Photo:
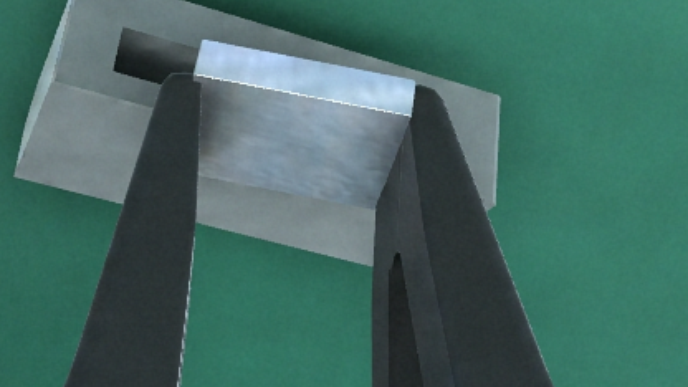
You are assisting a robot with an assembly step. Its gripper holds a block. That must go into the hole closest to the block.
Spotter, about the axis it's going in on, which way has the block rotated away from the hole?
Clockwise
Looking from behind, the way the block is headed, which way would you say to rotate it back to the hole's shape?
Counterclockwise.
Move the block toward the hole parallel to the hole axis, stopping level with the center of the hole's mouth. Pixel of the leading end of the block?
(269, 190)
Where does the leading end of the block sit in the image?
(284, 175)
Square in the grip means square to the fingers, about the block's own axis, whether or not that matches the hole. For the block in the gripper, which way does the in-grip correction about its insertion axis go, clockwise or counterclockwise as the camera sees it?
counterclockwise
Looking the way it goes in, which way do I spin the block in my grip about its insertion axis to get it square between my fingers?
Counterclockwise
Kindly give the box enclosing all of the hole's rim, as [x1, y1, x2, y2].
[112, 26, 304, 123]
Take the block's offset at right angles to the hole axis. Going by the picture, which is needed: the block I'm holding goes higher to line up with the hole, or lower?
higher
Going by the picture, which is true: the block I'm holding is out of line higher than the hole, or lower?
lower
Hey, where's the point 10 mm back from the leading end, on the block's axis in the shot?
(294, 129)
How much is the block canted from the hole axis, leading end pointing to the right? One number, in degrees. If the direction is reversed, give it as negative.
14
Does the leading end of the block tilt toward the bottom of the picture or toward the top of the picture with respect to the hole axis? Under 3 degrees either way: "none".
down
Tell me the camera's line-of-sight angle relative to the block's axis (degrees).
27
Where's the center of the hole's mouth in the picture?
(211, 75)
